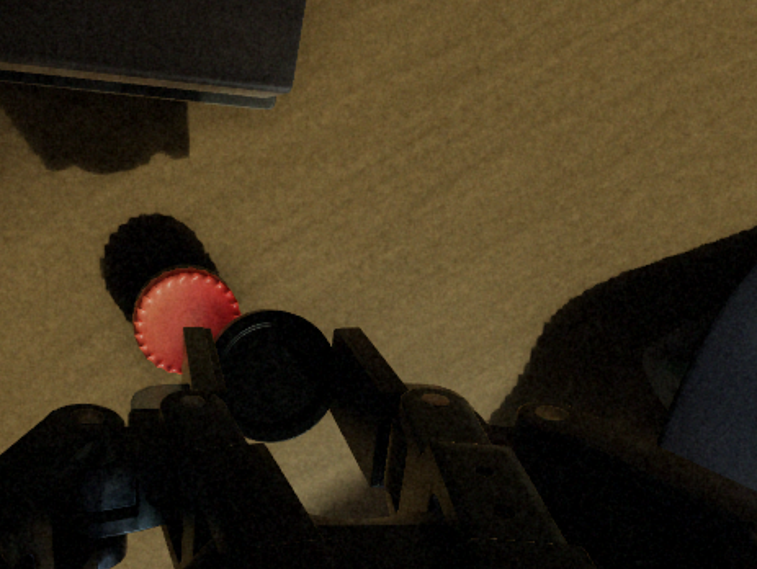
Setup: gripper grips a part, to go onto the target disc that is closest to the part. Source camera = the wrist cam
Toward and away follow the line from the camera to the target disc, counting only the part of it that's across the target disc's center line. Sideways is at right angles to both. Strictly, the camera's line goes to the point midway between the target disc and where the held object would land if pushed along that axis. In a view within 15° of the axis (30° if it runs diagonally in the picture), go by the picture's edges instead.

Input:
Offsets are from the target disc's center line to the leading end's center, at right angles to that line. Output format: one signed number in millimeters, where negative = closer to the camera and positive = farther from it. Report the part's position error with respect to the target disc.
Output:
9.4
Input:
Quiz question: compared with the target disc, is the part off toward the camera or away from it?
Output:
Away from it
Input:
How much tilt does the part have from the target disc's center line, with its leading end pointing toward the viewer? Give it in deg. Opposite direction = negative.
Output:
-13
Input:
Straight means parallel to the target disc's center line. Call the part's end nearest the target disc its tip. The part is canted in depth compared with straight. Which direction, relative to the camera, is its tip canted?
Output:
Away from the camera
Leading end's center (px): (267, 373)
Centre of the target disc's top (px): (188, 324)
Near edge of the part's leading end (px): (236, 317)
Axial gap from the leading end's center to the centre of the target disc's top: 34.2 mm
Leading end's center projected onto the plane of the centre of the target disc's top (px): (239, 330)
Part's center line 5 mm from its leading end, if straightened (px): (272, 380)
